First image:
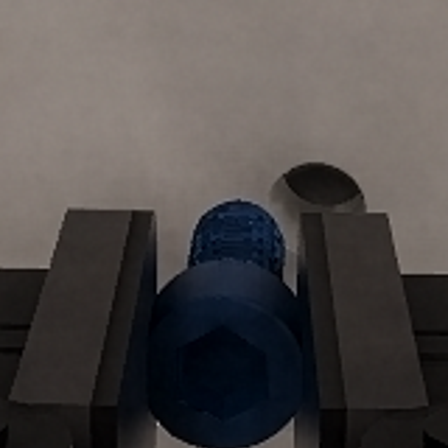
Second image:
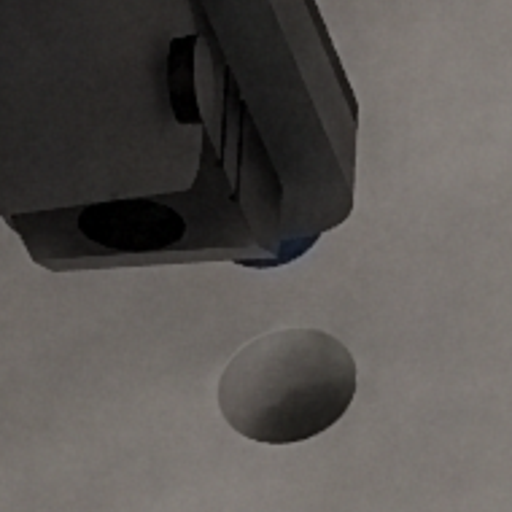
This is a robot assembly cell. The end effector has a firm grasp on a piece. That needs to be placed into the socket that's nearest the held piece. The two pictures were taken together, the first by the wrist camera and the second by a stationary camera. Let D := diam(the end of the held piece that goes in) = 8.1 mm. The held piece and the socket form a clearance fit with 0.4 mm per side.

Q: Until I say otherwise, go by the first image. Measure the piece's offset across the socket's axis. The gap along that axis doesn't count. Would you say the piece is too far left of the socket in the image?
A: Yes
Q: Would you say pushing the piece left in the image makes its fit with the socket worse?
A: Yes
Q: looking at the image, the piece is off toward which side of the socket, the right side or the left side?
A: the left side
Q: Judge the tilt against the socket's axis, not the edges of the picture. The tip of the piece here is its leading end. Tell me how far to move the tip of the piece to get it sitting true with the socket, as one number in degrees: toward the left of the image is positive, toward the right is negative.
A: -4°
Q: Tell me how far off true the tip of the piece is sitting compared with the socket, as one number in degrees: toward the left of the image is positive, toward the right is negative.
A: 4°
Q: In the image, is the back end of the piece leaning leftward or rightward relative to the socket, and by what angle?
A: Rightward, 4°
